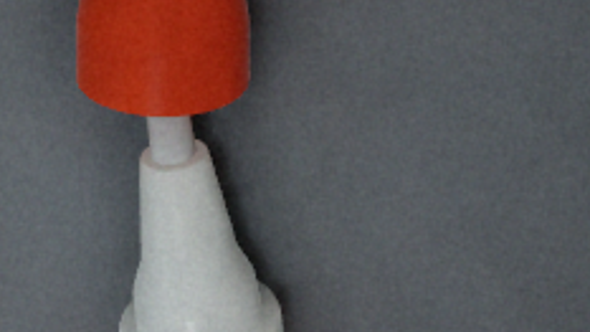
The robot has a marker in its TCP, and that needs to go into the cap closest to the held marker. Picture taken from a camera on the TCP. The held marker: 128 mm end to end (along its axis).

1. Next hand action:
Swing the marker's rear end 8° to the left, pivoting on its leading end. Then slide it straight in.
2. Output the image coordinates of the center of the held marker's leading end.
(165, 101)
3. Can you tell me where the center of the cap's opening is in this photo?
(163, 77)
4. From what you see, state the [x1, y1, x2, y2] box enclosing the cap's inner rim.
[86, 45, 239, 112]
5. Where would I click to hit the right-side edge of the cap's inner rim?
(239, 77)
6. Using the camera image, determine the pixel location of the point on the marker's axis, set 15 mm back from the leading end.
(188, 246)
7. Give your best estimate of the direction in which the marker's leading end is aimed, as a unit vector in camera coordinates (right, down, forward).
[-0.12, -0.83, -0.55]
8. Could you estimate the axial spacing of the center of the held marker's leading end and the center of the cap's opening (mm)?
2.2
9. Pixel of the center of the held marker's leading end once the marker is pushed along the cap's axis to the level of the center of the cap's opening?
(165, 78)
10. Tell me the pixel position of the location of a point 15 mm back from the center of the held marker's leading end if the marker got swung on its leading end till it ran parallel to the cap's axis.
(165, 246)
